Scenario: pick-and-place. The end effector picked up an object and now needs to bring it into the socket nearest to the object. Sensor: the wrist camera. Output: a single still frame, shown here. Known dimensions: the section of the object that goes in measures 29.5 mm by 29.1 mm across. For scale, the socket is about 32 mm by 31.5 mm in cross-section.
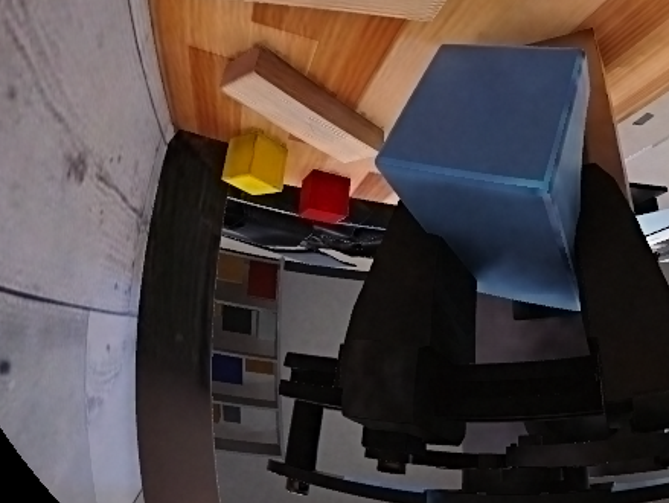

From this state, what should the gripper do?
Swing the object's tail end 6° left and 14° down in the image, pivoting on its leading end. Turn it 17° counterclockwise, as seen from its tail end. Move the object 2 mm left and 1 mm down in the image. Then slide it straight in.

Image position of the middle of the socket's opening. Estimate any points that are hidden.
(556, 267)

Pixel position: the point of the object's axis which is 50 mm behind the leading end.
(496, 145)

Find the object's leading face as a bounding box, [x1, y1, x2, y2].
[475, 199, 603, 313]

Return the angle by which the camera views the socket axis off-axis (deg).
15°

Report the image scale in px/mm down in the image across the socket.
3.0

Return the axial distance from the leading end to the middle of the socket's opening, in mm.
24 mm

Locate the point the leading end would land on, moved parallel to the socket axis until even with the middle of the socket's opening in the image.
(561, 263)

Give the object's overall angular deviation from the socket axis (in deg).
15°
